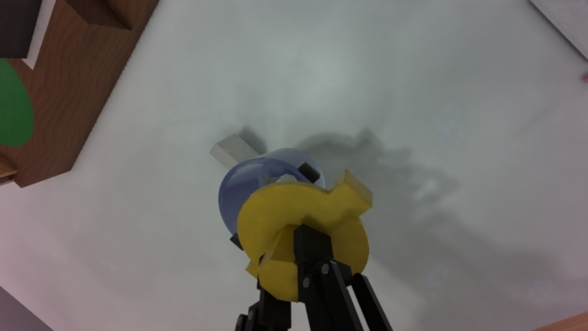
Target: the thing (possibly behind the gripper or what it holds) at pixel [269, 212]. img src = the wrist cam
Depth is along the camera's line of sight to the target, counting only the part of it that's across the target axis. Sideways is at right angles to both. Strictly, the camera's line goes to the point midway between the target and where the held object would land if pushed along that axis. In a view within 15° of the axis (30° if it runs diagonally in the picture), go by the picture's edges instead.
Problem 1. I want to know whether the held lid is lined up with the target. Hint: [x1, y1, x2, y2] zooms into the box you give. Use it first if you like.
[200, 31, 500, 331]
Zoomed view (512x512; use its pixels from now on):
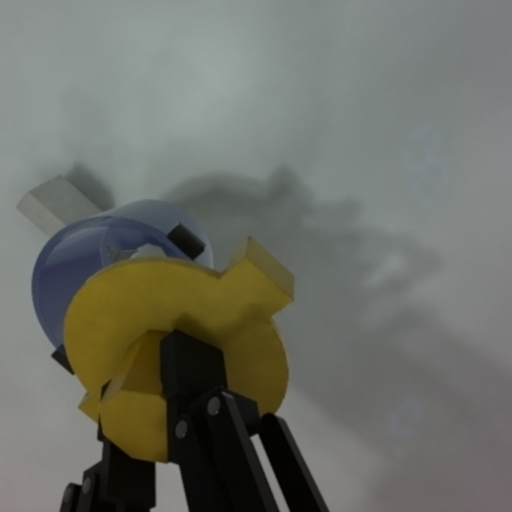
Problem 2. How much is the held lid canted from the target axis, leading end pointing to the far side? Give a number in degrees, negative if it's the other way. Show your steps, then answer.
Leading end at (178, 336)
30 mm back along its center line: (151, 409)
If it were straight, that would be at (153, 402)
The difference has a component of 7.8 px to the far side
At about 2.86 px/mm, that's 7.8 / 2.86 = 2.7 mm
Its back end leans asin(2.7 / 30) = 5° that way, so its leading end points to the near side
Answer: -5
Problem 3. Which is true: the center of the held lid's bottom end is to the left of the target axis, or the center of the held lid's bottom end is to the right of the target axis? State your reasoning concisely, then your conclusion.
Leading end at (178, 336), target at (119, 309)
Gap along the axis ≈ 6.6 mm
Pushed straight on, it lands at (182, 325)
Its miss has a component of 63.1 px right
Scale that way ≈ 2.94 px/mm
Offset = 63.1 / 2.94 = 21.5 mm
Answer: right
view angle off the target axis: 37°
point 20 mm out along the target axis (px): (97, 343)
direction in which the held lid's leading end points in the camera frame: [0.27, -0.43, 0.86]
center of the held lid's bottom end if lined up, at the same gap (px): (112, 319)
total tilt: 5°
